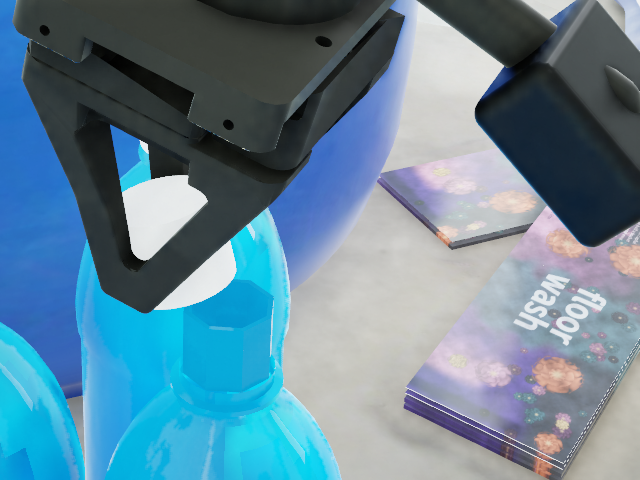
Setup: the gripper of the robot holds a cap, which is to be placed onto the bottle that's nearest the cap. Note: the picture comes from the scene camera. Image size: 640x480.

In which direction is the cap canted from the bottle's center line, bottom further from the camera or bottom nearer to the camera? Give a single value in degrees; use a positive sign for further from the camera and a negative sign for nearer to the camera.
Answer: -6.2

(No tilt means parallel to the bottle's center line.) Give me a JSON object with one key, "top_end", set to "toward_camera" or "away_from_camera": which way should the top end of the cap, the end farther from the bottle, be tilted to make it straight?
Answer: {"top_end": "toward_camera"}

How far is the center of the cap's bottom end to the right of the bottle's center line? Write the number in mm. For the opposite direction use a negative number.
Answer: -13.2

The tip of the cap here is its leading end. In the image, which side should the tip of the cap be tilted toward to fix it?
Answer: Left

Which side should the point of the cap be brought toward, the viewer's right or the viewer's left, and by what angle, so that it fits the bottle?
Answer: The viewer's left, 13.6°

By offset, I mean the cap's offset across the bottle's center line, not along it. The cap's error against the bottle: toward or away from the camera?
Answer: Away

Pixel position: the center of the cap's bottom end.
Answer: (180, 279)

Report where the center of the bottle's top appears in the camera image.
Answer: (229, 304)

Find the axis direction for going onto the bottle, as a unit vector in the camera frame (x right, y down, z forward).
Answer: [-0.05, 0.83, 0.55]

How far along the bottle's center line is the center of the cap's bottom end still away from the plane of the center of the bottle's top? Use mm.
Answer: 6.7 mm

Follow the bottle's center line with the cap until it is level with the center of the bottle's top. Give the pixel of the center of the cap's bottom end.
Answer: (180, 299)
